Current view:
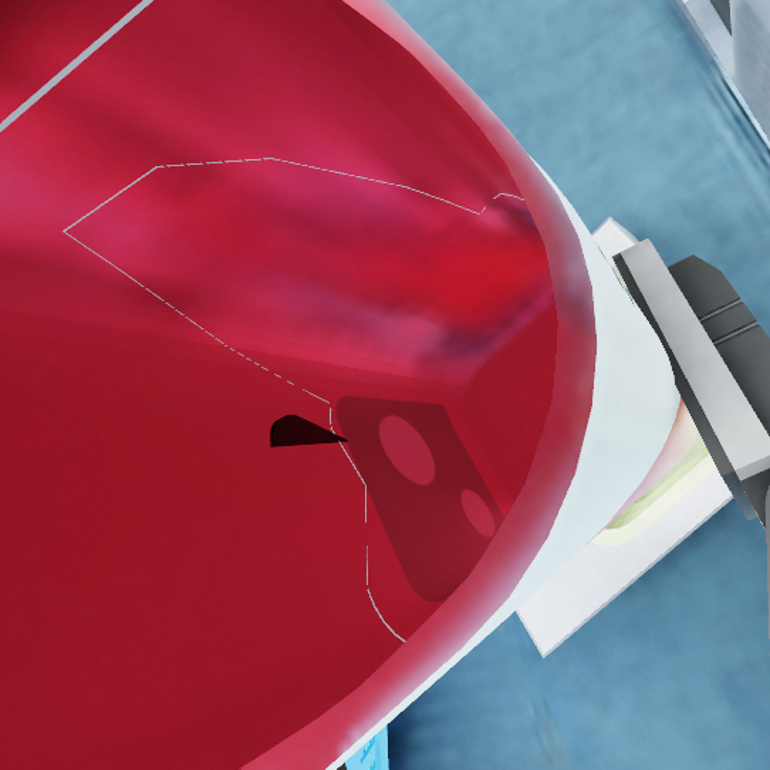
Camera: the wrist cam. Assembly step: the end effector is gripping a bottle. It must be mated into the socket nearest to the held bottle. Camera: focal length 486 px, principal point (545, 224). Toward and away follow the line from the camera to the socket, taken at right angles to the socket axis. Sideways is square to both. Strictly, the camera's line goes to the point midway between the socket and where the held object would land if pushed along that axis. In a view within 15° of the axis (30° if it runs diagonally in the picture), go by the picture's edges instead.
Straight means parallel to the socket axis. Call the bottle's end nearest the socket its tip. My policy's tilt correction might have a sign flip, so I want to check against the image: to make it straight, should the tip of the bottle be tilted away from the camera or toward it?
The tip should be tilted toward the camera.
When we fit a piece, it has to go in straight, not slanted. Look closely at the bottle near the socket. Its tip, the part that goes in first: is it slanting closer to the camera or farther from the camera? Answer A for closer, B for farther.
B
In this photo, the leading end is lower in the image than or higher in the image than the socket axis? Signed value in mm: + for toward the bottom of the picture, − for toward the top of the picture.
-2.5
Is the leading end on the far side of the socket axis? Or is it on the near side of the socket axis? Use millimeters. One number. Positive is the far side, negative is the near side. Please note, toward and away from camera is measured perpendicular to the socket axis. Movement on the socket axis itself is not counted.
4.4
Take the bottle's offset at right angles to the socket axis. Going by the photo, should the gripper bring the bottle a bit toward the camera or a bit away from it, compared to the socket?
A bit toward the camera, 4.4 mm.
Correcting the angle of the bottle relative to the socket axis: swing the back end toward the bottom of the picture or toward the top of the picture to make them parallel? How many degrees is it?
7° down
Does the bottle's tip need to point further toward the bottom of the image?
No
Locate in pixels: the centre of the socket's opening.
(602, 401)
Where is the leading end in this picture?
(574, 404)
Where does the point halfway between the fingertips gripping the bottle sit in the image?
(468, 361)
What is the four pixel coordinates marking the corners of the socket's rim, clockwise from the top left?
(483, 387), (606, 266), (748, 419), (597, 551)
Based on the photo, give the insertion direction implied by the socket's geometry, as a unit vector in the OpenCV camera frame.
[0.38, 0.20, 0.90]
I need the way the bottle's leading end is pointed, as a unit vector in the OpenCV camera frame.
[0.31, 0.37, 0.88]
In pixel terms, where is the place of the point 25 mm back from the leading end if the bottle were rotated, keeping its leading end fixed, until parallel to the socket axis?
(542, 417)
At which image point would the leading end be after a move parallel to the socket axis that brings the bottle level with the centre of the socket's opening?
(587, 399)
